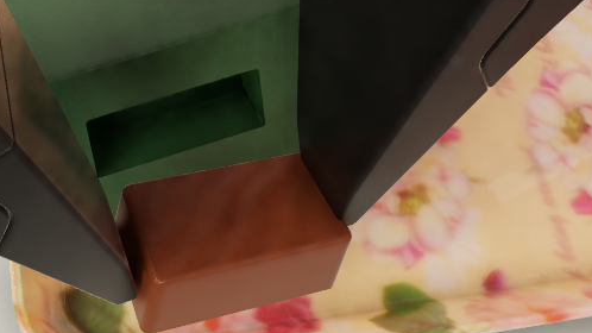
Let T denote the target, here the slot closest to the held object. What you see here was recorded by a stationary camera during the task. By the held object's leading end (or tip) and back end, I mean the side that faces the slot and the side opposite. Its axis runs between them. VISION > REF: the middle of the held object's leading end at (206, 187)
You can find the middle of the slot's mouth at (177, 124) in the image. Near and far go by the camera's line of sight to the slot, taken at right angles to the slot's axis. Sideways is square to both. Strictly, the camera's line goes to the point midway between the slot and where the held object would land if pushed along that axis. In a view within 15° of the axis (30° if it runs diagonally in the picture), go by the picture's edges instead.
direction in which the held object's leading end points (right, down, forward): [-0.28, -0.76, 0.59]
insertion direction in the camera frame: [-0.26, -0.70, 0.66]
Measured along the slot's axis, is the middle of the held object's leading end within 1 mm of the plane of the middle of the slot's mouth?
no
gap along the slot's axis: 18 mm
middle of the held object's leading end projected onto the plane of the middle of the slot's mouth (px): (177, 123)
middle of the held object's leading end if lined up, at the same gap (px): (206, 188)
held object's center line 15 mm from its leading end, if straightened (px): (236, 253)
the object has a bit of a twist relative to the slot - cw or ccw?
cw
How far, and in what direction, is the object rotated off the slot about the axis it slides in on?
12 degrees clockwise
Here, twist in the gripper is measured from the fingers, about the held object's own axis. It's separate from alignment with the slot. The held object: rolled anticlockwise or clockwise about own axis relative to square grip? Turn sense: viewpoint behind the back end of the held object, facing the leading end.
clockwise
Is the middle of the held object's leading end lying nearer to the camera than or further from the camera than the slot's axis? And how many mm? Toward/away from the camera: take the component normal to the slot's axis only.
0 mm
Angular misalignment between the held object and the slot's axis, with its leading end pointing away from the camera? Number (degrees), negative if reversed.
-5
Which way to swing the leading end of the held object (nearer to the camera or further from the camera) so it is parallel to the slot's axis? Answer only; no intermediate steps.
further
